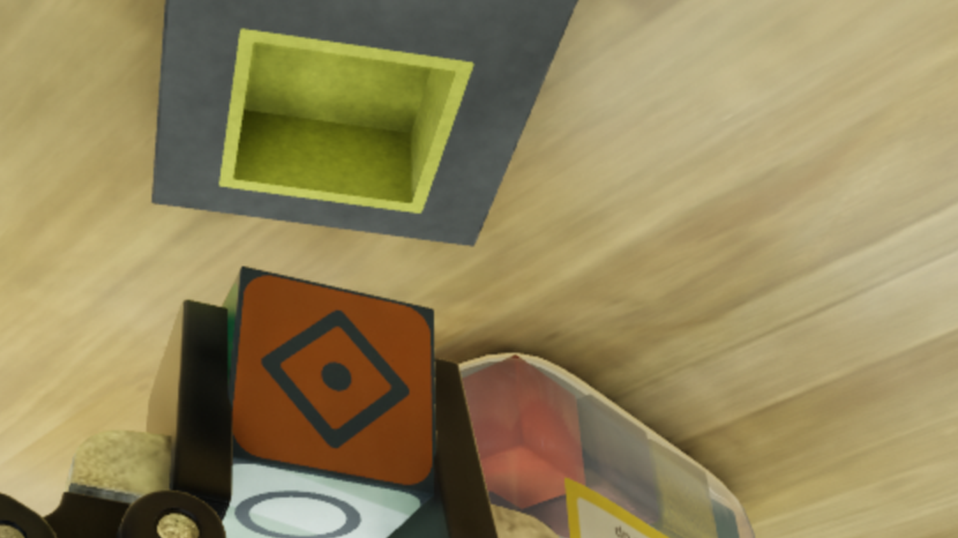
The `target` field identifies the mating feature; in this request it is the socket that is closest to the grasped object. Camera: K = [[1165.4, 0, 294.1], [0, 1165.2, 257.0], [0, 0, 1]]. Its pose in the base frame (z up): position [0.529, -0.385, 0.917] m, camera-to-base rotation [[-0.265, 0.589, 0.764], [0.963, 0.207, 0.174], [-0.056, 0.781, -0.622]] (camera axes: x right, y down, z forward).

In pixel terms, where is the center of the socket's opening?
(338, 128)
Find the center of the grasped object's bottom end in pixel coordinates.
(308, 335)
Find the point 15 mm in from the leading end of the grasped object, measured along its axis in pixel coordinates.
(303, 424)
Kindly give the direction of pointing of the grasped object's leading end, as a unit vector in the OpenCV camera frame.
[0.05, -0.82, 0.57]
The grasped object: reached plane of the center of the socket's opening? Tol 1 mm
no
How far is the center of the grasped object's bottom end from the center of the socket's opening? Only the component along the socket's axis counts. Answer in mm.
36.1 mm
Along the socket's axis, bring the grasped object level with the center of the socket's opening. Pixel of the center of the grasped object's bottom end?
(318, 162)
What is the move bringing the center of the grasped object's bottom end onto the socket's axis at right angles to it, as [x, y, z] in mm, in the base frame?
[-9.0, 0.8, 0.0]
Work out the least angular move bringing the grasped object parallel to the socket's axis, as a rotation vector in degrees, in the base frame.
[1, -3, 0]
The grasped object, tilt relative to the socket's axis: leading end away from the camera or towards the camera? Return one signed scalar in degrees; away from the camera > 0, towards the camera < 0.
-3
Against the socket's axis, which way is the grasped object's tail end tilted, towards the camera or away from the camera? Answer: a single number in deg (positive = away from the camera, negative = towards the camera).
3
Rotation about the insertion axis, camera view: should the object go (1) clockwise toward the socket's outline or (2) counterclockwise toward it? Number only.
2
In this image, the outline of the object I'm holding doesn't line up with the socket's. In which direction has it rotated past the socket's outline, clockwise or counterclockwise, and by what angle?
Clockwise, 10°.
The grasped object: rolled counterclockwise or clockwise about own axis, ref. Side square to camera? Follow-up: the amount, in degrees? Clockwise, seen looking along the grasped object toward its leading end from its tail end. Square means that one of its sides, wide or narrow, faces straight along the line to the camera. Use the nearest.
17° clockwise
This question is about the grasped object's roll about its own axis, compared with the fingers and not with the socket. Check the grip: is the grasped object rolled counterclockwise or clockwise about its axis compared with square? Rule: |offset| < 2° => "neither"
neither
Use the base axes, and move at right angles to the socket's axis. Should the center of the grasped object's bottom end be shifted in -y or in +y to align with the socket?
+y
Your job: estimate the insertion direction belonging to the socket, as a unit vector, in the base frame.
[0.00, 0.00, -1.00]
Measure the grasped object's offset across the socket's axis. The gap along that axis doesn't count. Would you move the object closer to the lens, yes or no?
Yes
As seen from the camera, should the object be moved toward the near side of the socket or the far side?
near
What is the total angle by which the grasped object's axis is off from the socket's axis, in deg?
3
